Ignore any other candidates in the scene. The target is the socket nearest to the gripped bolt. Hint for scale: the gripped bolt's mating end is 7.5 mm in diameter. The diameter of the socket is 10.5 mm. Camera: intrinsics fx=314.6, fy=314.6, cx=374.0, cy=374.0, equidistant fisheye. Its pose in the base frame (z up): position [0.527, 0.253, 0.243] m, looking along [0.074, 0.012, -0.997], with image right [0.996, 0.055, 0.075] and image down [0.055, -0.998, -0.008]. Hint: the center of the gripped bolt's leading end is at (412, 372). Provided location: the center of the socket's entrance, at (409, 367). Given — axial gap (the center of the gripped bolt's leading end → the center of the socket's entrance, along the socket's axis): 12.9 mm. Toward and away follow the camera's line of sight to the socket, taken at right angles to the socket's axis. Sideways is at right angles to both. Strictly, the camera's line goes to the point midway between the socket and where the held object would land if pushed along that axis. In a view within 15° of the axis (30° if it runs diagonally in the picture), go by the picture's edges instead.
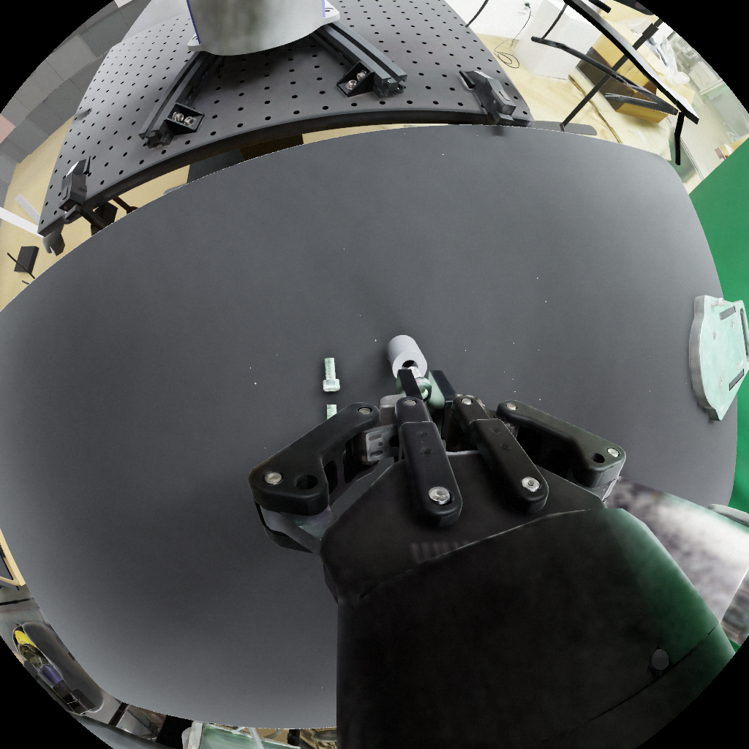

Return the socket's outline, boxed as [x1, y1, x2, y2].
[401, 359, 418, 375]
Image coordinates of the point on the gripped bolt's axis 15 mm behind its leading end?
(418, 385)
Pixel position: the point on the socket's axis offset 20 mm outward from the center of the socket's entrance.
(415, 381)
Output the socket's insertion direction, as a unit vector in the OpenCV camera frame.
[-0.05, -0.39, 0.92]
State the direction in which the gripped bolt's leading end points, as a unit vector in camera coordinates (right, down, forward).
[-0.11, -0.47, 0.88]
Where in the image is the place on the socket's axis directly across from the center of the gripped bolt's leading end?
(413, 376)
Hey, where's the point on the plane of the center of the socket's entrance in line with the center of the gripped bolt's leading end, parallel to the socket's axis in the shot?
(408, 364)
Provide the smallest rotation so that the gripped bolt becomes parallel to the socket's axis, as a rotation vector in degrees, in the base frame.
[-5, -4, -2]
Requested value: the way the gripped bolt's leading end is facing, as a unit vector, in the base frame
[-0.07, 0.47, -0.88]
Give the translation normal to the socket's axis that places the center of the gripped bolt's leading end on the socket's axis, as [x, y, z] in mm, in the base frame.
[0.9, -2.2, -0.9]
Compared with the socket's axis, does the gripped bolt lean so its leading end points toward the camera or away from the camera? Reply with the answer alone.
Toward
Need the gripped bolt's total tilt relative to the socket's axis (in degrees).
6°
